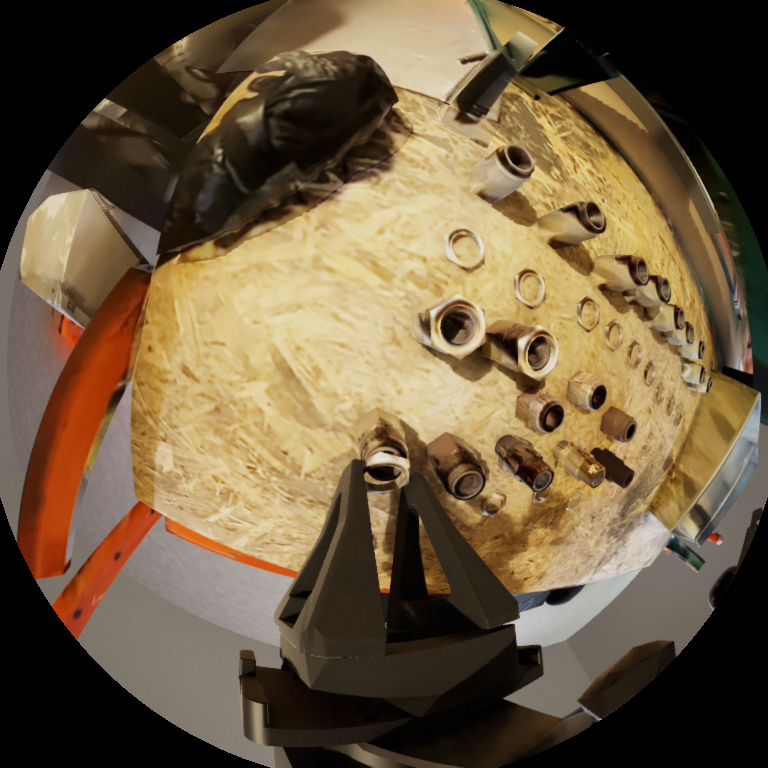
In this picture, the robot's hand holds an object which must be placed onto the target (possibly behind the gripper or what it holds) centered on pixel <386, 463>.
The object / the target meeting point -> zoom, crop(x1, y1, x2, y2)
crop(330, 410, 440, 520)
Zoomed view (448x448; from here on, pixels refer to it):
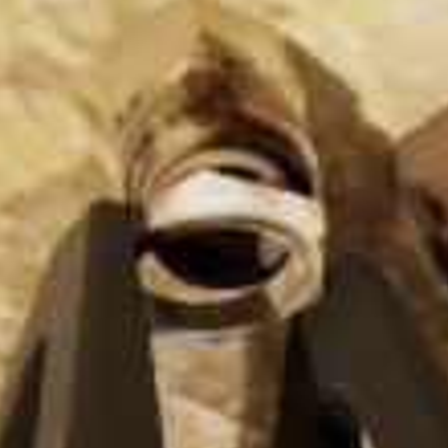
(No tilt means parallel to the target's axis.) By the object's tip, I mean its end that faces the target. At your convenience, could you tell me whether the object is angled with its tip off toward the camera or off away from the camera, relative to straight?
Toward
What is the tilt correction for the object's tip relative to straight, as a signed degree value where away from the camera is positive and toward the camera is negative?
+19°
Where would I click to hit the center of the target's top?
(230, 219)
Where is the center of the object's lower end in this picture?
(210, 254)
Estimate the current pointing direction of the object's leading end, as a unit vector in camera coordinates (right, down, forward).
[-0.12, -0.55, 0.83]
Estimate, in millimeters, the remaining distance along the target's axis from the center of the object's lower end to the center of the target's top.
8 mm
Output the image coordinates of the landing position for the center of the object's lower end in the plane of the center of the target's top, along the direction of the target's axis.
(203, 220)
